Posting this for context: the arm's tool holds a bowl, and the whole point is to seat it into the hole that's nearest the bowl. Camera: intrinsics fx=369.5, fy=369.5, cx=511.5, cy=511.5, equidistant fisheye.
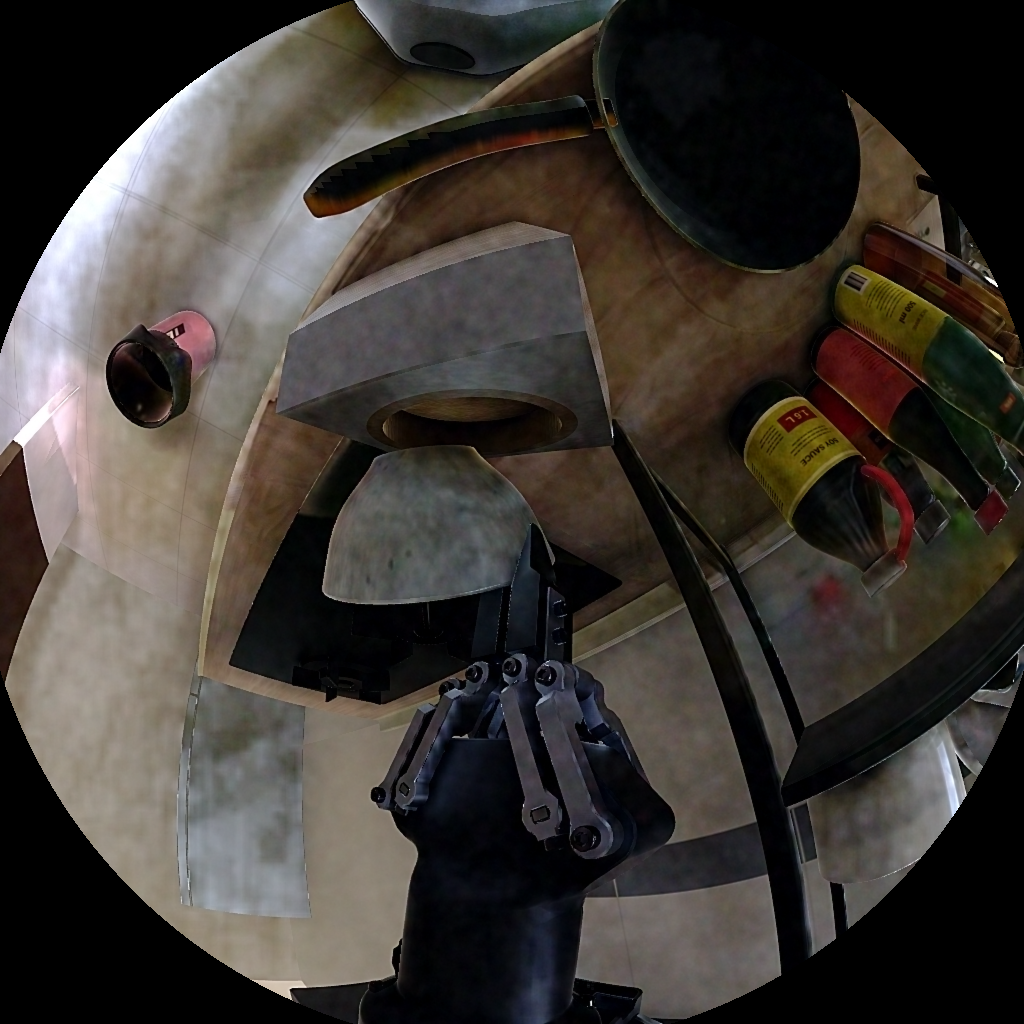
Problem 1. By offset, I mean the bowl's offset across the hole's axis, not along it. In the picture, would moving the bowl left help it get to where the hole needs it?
No

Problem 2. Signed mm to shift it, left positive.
-23.5 mm

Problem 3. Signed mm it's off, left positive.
23.5 mm

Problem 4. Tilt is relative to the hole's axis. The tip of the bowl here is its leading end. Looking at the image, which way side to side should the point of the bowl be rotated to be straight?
Right

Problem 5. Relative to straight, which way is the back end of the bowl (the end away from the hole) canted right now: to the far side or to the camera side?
Far side

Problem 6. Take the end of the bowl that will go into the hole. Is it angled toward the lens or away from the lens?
Toward the lens
